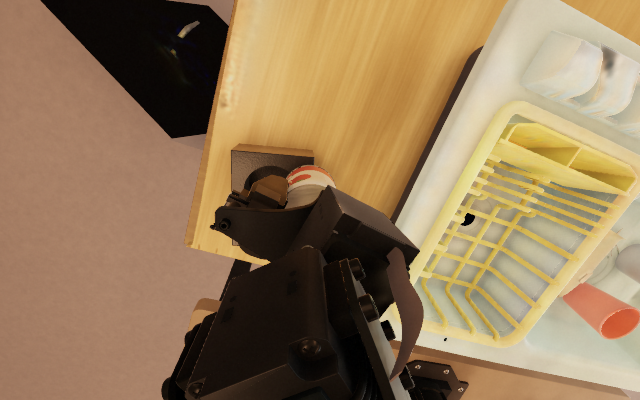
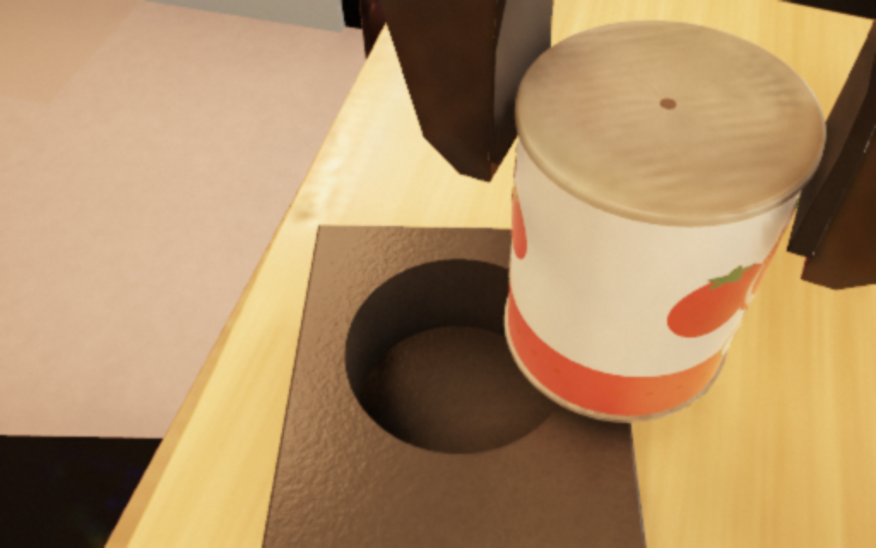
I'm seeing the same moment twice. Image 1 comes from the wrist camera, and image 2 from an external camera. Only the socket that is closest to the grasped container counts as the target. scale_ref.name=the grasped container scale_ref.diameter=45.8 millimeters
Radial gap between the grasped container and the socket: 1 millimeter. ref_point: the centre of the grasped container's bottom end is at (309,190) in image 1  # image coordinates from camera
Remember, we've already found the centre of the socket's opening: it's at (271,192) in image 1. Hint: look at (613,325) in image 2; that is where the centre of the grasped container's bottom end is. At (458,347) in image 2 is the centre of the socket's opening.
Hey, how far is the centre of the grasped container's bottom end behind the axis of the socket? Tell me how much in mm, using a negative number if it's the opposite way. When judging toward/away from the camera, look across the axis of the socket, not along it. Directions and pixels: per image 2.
10
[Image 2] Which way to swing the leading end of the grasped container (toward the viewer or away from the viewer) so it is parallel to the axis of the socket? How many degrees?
0 degrees
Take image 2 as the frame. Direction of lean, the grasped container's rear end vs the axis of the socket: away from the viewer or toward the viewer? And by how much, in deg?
0 degrees
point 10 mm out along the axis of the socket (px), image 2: (458,321)
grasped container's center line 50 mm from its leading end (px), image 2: (657,147)
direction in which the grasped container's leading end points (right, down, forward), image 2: [0.04, 0.62, 0.78]
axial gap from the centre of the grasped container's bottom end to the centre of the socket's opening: 2 mm
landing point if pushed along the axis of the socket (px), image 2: (611,331)
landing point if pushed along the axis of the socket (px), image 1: (309,189)
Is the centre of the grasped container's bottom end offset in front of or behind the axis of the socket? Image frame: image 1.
in front
